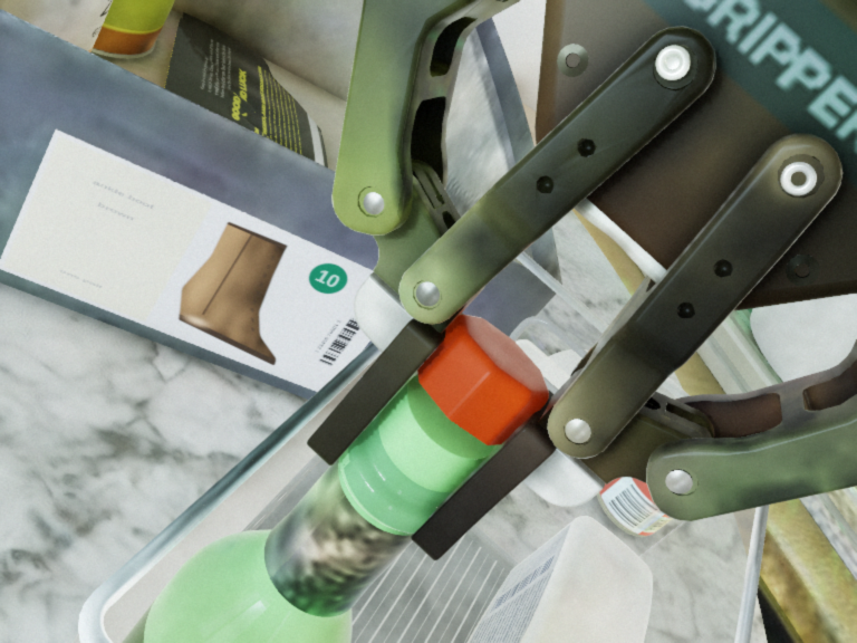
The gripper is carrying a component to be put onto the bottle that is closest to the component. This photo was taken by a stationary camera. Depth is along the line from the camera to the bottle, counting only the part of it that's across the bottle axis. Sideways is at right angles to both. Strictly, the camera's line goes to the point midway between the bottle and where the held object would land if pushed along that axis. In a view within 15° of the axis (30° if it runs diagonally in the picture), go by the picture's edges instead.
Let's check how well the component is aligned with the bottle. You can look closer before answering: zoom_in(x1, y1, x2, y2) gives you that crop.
zoom_in(370, 320, 540, 490)
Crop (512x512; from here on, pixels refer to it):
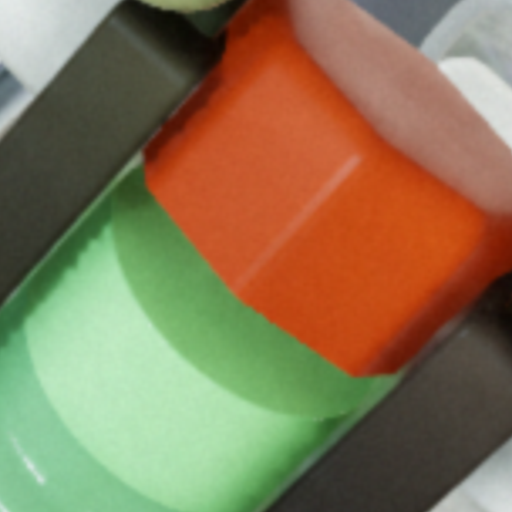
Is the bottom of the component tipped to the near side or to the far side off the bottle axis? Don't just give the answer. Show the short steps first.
Bottom at [276, 244]
10 mm back along its center line: [375, 136]
If it were straight, that would be at [364, 149]
The difference has a component of 21.0 px to the far side
At about 8.24 px/mm, that's 21.0 / 8.24 = 2.5 mm
Its rear end leans asin(2.5 / 10) = 14° that way, so its bottom points to the near side
Final answer: Near side
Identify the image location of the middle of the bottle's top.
[249, 282]
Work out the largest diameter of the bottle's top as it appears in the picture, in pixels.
329
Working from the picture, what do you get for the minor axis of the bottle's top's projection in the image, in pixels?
193
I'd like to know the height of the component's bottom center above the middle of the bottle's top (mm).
3.6
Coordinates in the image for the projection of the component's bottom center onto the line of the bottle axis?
[280, 249]
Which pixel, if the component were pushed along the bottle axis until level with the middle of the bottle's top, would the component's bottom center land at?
[246, 277]
